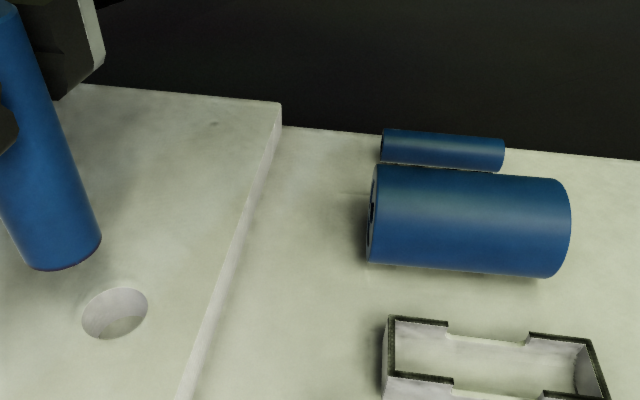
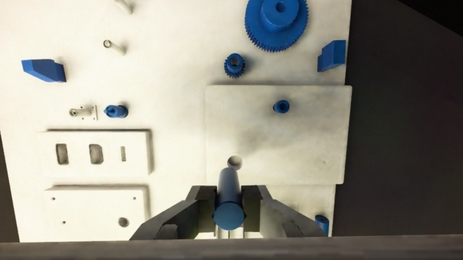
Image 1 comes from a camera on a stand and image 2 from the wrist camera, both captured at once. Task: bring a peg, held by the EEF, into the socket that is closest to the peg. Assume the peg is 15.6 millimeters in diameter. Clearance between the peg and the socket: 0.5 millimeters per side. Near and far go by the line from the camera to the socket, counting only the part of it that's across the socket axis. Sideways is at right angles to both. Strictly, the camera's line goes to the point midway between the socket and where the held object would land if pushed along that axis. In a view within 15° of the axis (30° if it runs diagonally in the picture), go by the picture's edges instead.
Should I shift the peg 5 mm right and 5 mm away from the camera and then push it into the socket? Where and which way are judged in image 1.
Yes. It's already straight, so go ahead.
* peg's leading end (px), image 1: (63, 245)
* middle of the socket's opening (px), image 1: (115, 311)
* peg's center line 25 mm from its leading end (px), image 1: (19, 148)
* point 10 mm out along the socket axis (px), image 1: (105, 288)
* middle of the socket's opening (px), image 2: (235, 162)
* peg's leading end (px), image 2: (228, 176)
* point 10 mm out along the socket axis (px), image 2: (235, 166)
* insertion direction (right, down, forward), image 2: [-0.01, -0.11, 0.99]
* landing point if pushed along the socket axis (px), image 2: (228, 162)
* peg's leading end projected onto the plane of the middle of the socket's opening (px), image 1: (103, 333)
